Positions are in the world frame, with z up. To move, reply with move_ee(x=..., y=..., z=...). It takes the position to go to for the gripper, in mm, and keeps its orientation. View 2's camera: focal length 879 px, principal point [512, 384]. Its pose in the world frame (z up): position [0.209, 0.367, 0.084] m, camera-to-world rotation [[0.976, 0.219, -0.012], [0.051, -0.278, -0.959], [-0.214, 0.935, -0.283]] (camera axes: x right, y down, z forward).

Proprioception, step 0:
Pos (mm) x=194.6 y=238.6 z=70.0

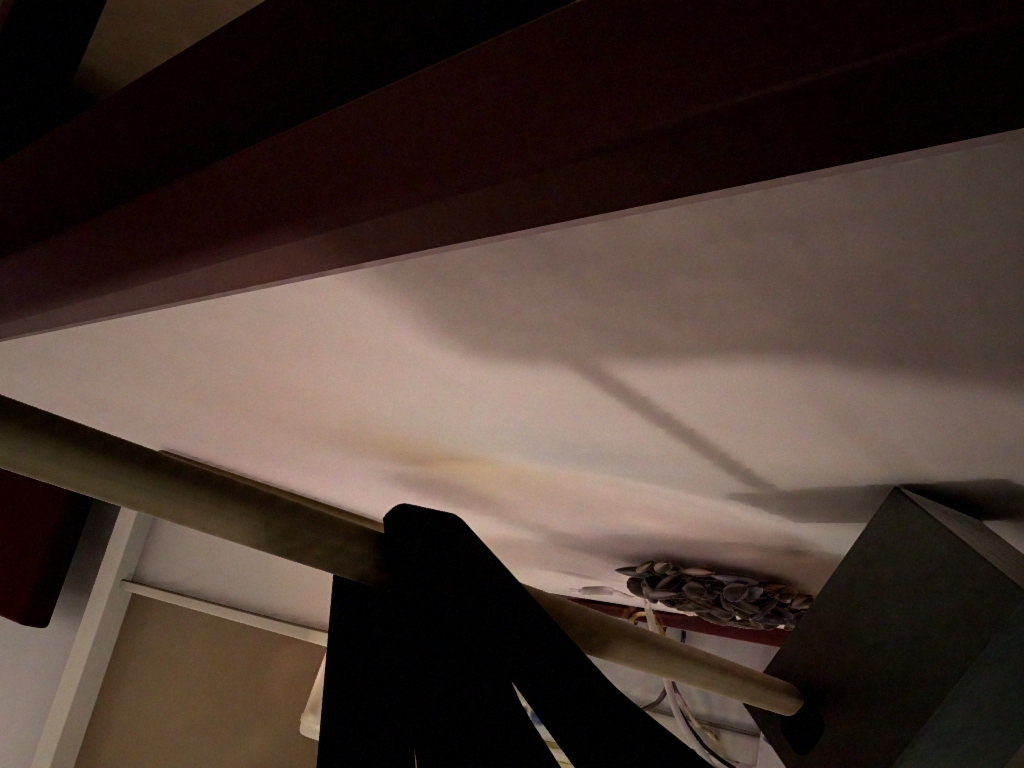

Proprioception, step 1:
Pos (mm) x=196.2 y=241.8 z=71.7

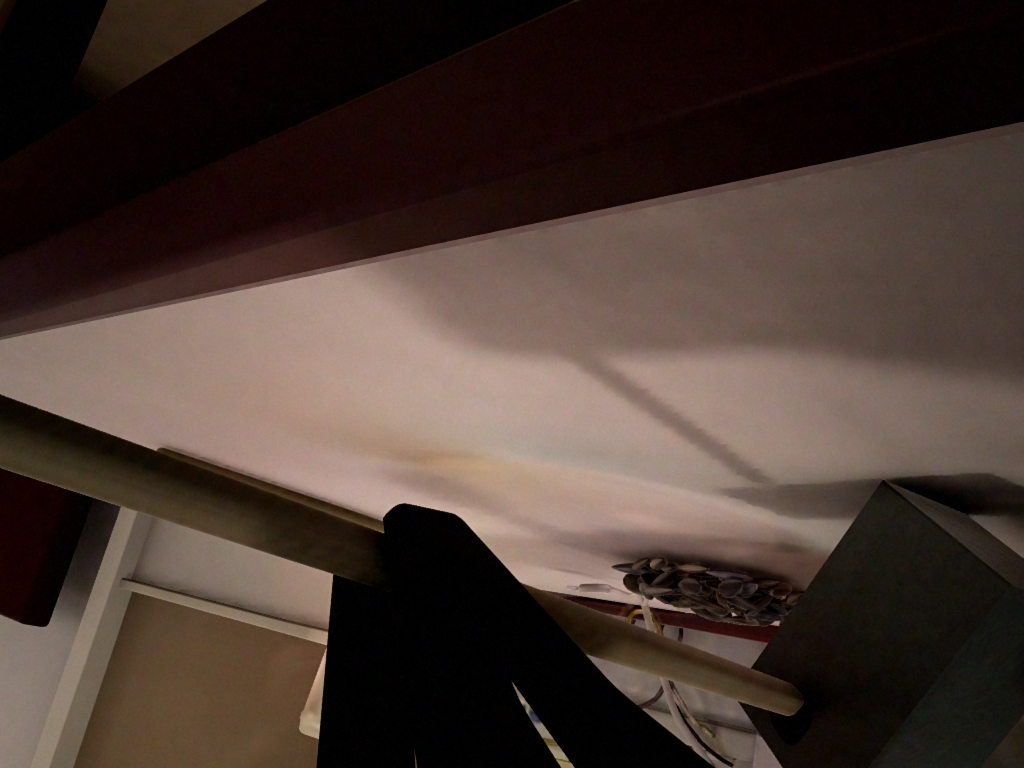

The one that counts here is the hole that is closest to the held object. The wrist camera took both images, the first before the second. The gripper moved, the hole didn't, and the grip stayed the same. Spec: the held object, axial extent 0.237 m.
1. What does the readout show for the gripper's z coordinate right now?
71.7 mm
